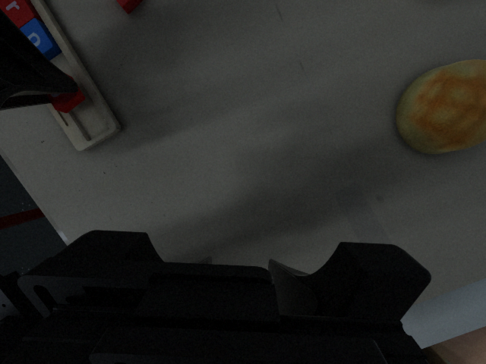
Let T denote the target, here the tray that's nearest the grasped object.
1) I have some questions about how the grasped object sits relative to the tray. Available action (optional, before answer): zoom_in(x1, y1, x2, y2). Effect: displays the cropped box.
zoom_in(0, 20, 180, 200)
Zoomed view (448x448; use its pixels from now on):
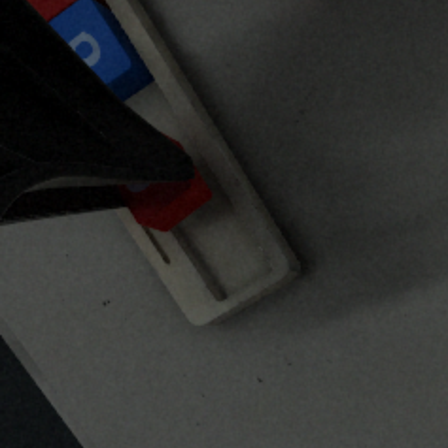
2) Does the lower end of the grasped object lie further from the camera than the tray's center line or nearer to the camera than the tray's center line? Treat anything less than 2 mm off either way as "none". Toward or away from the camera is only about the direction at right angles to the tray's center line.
none
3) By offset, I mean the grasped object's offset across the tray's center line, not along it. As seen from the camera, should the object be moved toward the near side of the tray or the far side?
near
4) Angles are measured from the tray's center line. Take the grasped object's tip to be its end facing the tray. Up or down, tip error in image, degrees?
Down 6°
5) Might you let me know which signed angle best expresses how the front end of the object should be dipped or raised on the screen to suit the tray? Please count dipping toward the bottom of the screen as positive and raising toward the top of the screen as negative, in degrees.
-6°
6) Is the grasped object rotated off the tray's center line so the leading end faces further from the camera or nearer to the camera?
nearer
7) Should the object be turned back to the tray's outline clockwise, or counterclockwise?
clockwise
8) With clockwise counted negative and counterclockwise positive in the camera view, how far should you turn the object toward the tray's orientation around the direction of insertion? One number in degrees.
-6°
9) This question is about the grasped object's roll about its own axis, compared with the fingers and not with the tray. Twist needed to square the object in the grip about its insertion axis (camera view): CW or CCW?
CW
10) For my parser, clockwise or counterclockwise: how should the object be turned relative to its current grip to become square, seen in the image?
clockwise
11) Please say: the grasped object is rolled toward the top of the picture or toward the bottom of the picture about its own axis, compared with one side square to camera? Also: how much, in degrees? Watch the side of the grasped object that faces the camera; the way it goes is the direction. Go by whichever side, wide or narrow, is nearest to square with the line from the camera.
down, 33°
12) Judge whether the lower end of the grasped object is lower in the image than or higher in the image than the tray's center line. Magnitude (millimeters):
lower, 2 mm
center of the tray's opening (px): (182, 187)
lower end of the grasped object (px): (171, 187)
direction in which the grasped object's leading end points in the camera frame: [0.07, -0.03, 1.00]
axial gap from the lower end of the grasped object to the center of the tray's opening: 3 mm
